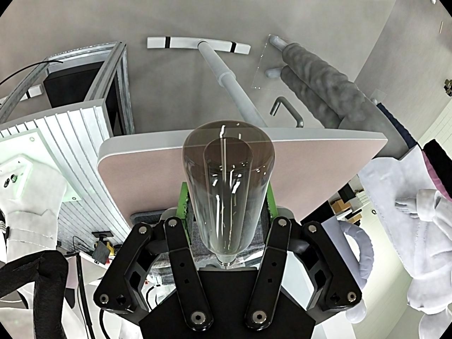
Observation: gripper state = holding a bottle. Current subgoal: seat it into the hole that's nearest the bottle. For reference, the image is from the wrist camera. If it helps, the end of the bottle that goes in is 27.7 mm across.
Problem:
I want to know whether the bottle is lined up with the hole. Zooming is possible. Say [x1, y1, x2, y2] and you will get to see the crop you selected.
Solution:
[180, 200, 290, 310]
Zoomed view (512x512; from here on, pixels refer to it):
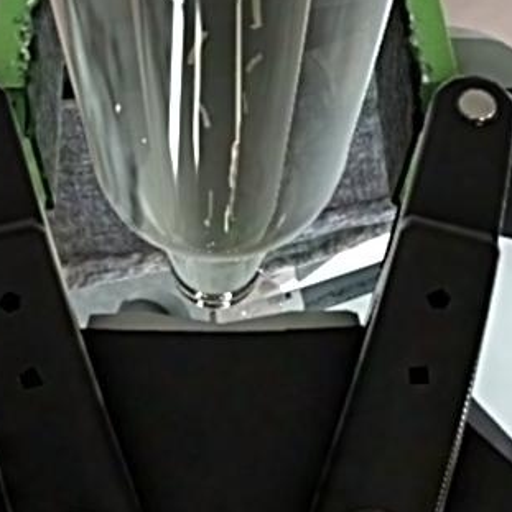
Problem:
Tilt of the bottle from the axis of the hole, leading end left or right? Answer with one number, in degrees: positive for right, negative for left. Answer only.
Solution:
+13
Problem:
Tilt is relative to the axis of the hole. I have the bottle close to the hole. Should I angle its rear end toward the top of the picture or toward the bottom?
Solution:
Bottom
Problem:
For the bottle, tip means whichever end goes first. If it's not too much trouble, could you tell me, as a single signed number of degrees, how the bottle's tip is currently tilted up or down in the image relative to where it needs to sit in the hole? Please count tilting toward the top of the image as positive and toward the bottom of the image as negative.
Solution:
-6°
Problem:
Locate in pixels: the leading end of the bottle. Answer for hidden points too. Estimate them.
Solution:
[215, 271]
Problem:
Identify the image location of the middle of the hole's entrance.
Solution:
[153, 324]
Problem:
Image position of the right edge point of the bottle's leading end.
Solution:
[258, 269]
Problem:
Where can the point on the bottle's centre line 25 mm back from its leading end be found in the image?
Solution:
[216, 244]
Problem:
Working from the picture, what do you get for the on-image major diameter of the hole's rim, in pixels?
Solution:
78
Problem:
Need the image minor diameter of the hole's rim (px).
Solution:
73
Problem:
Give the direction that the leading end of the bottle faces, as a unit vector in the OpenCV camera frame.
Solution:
[0.00, 0.70, 0.72]
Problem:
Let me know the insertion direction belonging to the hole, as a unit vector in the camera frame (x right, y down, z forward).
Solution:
[-0.24, 0.60, 0.76]
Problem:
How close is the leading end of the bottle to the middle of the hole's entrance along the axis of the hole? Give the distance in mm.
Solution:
Hard to tell from nearly end-on: about 113 to 153 mm. A side view would settle it.
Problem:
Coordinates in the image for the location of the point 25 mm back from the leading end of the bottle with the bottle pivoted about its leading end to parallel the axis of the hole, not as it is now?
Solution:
[237, 254]
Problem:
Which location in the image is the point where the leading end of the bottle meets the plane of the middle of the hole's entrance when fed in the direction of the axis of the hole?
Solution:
[143, 324]
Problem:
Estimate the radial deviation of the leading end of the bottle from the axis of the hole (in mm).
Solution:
4
